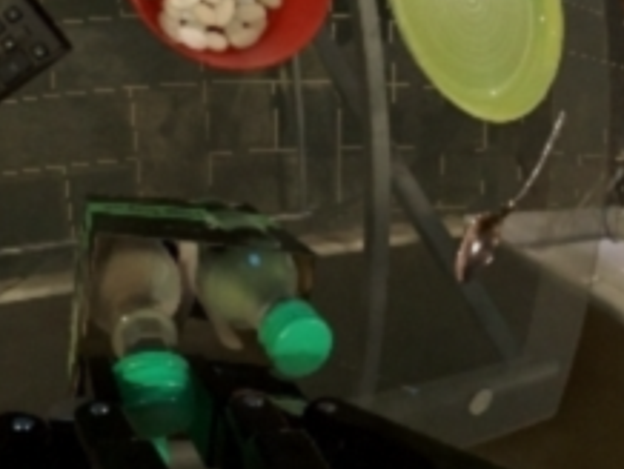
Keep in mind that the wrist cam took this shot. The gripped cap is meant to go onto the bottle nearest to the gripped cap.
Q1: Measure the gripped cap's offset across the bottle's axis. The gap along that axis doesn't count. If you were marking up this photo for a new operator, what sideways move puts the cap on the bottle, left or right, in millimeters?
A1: Right, 1.6 mm

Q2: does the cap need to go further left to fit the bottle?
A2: no

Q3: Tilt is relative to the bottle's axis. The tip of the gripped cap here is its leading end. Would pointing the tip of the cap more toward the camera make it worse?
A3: Yes

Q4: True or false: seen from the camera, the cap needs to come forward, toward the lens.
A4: False

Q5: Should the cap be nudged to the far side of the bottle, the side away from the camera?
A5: Yes

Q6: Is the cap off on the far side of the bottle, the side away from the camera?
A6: No
